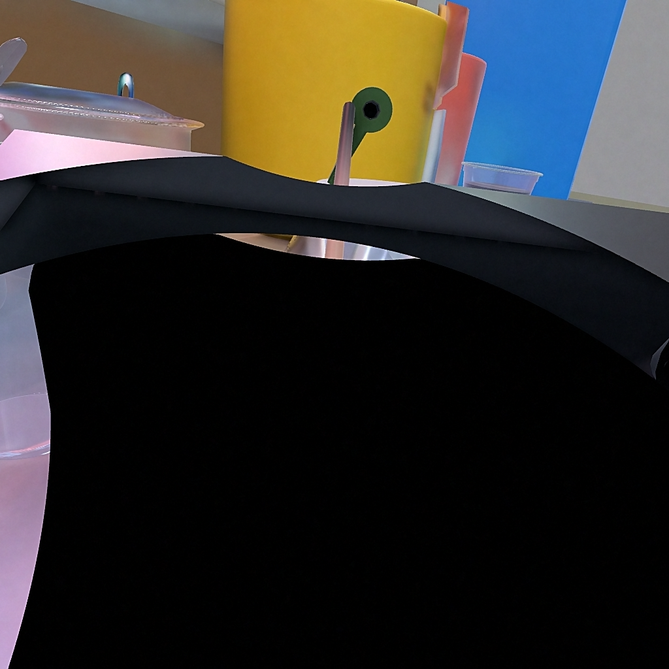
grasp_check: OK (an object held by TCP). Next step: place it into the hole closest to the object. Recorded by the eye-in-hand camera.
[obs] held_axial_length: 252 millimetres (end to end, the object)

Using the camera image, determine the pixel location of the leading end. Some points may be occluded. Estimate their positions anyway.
[349, 107]
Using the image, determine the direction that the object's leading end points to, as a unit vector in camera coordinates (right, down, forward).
[0.07, -0.80, 0.60]
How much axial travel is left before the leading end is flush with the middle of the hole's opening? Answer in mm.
Can't tell exactly when looking along the axis: probably 0 to 15 mm. A side view would help.
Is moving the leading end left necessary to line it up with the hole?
no
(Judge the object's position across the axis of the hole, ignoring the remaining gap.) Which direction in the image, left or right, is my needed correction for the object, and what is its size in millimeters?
Right, 9.1 mm
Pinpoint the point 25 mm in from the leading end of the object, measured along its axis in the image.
[345, 143]
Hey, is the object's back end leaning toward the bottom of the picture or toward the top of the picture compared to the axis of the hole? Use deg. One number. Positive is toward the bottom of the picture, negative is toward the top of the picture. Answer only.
30.5
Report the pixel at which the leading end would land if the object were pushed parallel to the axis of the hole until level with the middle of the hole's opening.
[349, 107]
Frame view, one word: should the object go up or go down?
down
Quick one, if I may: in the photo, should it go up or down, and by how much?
Down, 1.0 mm
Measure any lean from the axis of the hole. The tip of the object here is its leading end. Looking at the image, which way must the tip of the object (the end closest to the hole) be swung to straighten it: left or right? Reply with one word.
left
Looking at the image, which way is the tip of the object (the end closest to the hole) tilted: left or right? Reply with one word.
right
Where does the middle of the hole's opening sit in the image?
[371, 110]
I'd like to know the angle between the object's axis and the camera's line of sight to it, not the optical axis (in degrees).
29.6°
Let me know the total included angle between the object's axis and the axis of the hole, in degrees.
30.7°
